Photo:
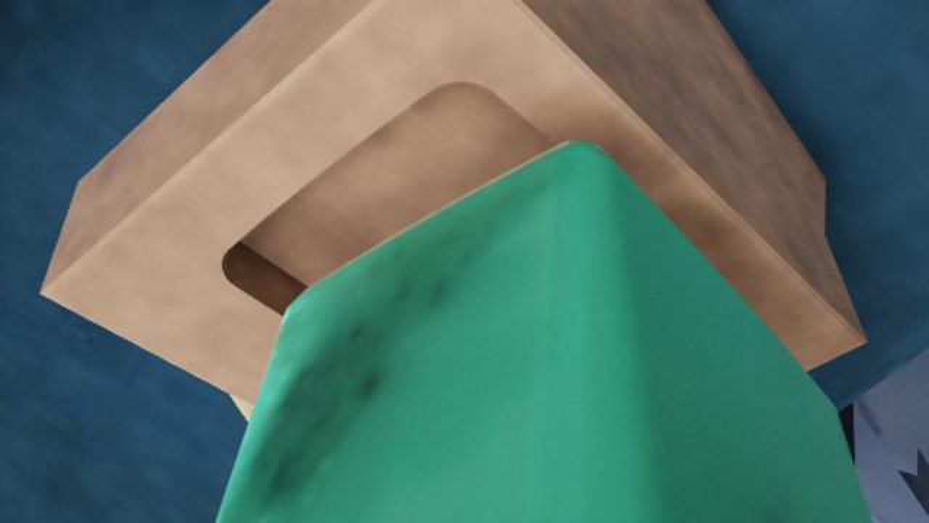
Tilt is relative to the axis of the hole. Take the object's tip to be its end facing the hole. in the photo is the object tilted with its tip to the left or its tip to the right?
right

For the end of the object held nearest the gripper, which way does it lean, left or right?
left

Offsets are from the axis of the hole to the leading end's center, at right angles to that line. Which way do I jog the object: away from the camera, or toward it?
away

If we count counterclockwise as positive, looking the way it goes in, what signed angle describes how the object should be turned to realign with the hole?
3°

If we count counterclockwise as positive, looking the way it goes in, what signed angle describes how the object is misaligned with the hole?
-3°

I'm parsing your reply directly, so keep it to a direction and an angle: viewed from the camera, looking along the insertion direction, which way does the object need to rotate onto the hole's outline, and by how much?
counterclockwise 3°

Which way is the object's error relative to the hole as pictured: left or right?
Right

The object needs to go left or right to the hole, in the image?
Left

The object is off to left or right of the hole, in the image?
Right
